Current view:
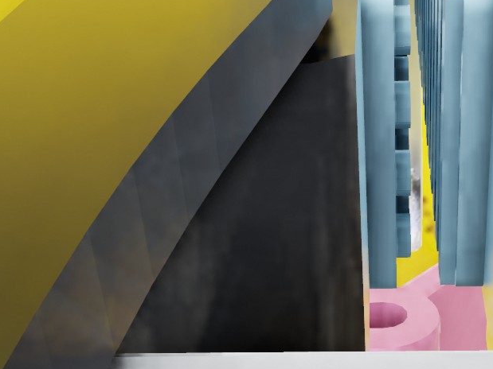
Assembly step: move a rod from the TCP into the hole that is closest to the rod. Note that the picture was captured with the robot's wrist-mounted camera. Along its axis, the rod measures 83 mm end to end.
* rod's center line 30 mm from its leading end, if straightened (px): (412, 42)
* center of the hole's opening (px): (377, 314)
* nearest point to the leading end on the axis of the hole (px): (377, 236)
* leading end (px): (410, 246)
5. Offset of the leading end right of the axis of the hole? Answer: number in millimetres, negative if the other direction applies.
4.8
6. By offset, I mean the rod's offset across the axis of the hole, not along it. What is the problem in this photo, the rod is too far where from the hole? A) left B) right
B
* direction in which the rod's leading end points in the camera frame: [0.04, 0.84, 0.54]
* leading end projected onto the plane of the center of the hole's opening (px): (409, 326)
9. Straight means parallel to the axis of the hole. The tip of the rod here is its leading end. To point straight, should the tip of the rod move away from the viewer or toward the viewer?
toward
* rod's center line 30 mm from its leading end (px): (412, 52)
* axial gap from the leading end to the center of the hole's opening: 13.5 mm
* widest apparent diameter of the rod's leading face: 23 px
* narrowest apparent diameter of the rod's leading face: 13 px
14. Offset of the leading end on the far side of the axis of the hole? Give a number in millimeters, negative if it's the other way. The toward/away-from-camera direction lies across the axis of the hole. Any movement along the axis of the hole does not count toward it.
-3.3
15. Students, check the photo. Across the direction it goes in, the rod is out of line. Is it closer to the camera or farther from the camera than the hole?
Closer
